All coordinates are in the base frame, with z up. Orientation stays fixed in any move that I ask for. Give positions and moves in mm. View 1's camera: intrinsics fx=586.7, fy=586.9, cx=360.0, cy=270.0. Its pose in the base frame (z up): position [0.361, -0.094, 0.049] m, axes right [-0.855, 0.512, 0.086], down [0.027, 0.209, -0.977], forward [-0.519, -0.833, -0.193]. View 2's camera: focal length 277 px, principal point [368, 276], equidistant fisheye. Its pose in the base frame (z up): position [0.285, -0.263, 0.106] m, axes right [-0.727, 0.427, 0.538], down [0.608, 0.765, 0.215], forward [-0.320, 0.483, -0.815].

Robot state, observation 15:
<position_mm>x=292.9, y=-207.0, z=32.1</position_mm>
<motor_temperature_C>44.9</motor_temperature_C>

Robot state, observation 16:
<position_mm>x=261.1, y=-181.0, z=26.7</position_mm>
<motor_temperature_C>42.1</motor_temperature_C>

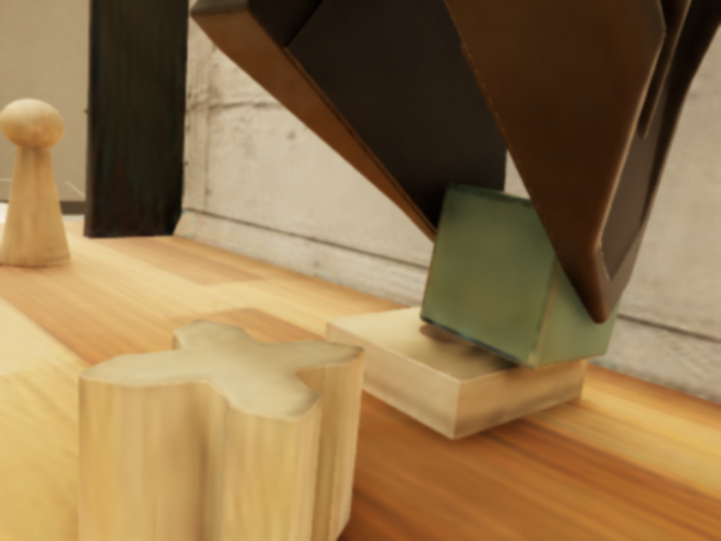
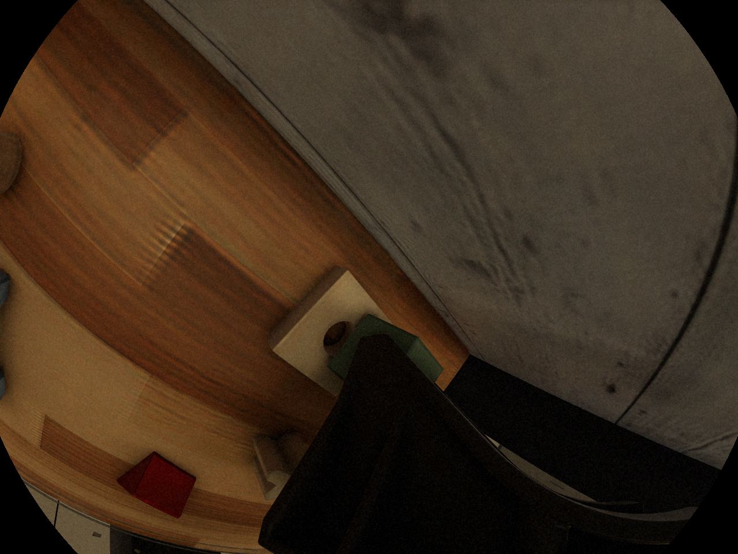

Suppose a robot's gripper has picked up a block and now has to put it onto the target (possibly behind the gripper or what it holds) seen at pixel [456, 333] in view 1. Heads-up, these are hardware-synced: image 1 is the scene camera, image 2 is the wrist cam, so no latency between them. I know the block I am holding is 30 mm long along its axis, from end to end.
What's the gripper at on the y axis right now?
-181.0

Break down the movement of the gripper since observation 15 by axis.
x=-31.8, y=26.0, z=-5.4
